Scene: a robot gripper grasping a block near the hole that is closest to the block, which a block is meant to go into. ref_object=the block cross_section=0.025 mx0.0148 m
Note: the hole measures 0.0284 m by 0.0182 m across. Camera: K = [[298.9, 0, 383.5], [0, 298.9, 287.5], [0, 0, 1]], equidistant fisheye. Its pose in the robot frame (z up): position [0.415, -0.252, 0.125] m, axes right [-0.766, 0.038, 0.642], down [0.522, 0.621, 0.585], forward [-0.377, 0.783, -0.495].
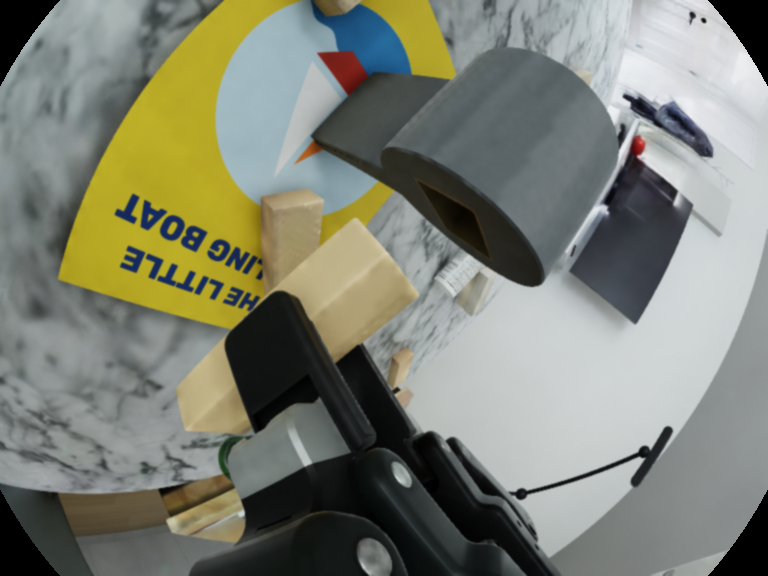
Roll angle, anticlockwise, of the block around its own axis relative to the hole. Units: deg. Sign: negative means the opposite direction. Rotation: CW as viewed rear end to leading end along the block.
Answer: 1.3
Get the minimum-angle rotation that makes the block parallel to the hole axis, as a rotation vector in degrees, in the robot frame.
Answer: [4, -7, 6]
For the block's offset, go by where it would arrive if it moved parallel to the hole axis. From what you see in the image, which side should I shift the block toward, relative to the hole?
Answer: The right
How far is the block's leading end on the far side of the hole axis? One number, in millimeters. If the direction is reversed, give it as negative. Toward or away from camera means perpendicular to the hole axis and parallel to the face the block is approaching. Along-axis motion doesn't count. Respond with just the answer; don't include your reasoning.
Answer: -5.8
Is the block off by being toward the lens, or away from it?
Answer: Toward the lens, 5.8 mm.
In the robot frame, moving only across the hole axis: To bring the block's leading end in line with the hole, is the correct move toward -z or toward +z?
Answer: +z
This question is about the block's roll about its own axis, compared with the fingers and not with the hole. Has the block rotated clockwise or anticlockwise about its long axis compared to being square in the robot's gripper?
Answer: anticlockwise
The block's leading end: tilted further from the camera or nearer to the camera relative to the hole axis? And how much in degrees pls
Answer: 1.4° further
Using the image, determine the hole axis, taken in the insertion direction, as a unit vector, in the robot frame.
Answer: [-0.86, -0.52, 0.00]
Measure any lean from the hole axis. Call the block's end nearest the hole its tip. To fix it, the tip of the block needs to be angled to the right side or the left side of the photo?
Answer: It needs to be angled to the left side.
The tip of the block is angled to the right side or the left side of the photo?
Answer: It is angled to the right side.
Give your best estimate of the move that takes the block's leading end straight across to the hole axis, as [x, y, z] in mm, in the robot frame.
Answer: [-4.5, 7.5, 3.7]
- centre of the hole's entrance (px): (457, 222)
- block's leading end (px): (390, 258)
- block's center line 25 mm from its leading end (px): (316, 320)
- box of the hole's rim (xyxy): [416, 180, 490, 259]
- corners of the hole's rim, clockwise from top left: (416, 180), (473, 212), (490, 259), (447, 229)
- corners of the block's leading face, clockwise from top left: (354, 215), (388, 253), (421, 296), (392, 262)
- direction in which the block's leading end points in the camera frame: [0.77, -0.64, -0.06]
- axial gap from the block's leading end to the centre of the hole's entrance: 19.6 mm
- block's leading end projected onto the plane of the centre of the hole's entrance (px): (439, 200)
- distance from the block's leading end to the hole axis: 9.5 mm
